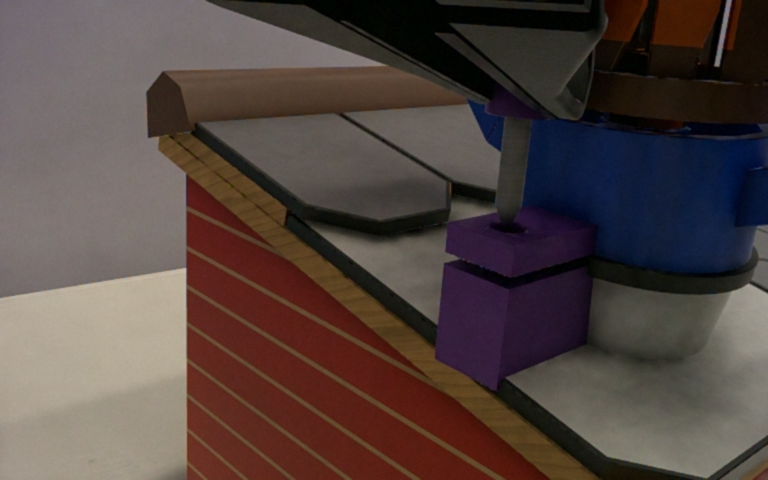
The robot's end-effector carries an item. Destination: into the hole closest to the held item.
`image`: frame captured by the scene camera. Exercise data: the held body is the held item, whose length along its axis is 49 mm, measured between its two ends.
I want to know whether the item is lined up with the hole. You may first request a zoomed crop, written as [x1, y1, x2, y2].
[410, 90, 590, 270]
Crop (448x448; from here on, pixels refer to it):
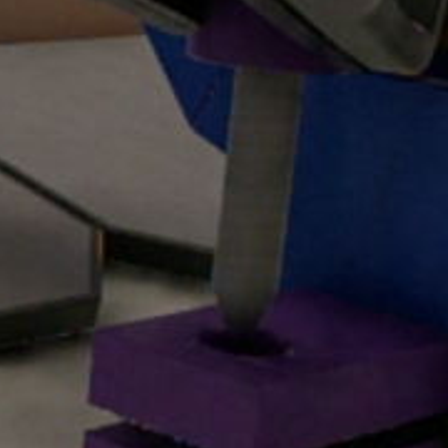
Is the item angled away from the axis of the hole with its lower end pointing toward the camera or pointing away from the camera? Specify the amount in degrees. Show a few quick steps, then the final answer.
If it were straight, the item would be seen about 74° from end-on
It's seen about 78° from end-on
Its top leans 78 - 74 = 4° away from the camera, so its lower end points toward the camera
Answer: toward, 4°
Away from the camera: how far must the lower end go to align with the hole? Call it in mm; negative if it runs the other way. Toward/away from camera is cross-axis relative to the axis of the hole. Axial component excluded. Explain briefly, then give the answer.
Lower end at (239, 329), hole at (245, 340)
Gap along the axis ≈ 1.7 mm
Pushed straight in, it lands at (237, 346)
Its miss has a component of 6.9 px toward the camera
Scale that way ≈ 3.01 px/mm
Offset = 6.9 / 3.01 = 2.3 mm
Answer: 2.3
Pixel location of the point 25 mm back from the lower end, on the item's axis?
(272, 53)
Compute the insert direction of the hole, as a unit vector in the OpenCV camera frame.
[-0.07, 0.95, 0.30]
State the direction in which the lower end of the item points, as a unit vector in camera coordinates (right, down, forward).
[-0.08, 0.97, 0.24]
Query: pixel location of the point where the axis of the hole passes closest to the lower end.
(247, 323)
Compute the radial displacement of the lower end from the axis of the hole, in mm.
2.4 mm
